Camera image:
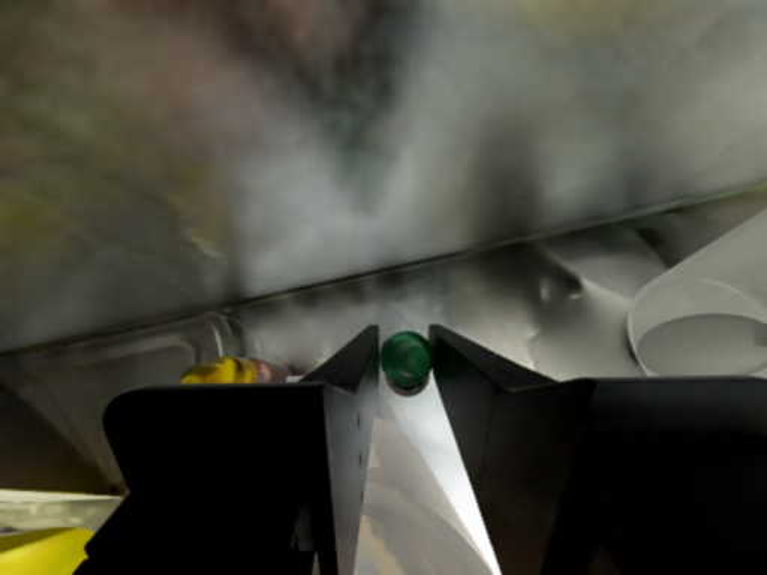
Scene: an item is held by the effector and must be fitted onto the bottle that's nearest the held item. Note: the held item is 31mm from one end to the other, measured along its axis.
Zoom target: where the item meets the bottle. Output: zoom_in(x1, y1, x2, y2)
zoom_in(330, 270, 480, 420)
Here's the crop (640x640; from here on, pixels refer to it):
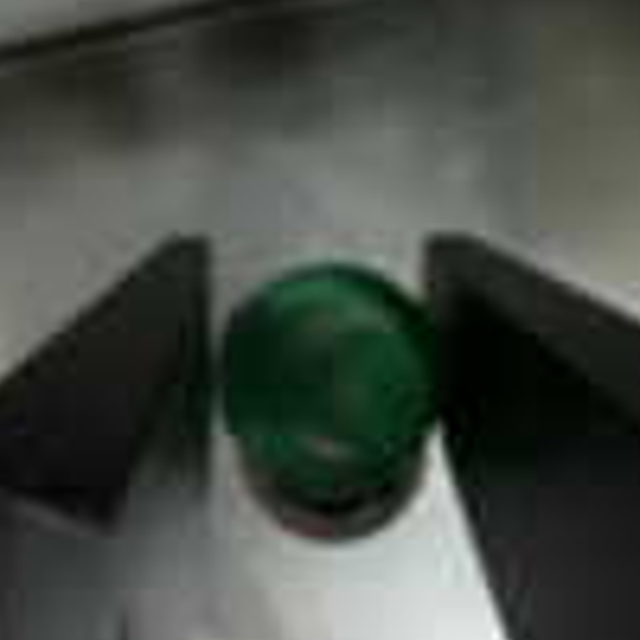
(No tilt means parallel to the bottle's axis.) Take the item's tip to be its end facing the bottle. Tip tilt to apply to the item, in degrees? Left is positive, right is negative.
-7°
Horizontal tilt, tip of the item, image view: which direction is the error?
Left
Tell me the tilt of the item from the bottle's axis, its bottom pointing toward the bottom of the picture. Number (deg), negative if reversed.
-7
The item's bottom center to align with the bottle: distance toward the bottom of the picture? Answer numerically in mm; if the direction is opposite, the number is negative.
+5.9
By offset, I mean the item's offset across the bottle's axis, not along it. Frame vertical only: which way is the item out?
Toward the top
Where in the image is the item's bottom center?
x=314, y=370
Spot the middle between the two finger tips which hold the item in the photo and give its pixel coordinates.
x=305, y=288
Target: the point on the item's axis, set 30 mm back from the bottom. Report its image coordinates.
x=351, y=383
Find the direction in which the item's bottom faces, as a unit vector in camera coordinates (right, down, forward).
[-0.01, 0.22, 0.97]
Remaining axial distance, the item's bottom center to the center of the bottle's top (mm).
Unclear from nearly end-on: roughly 0 to 12 mm. A side view would settle it.
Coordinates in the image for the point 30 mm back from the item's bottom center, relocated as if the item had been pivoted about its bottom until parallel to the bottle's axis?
x=296, y=333
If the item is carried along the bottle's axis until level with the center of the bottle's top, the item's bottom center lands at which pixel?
x=317, y=375
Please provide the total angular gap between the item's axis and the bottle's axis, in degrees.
10 degrees
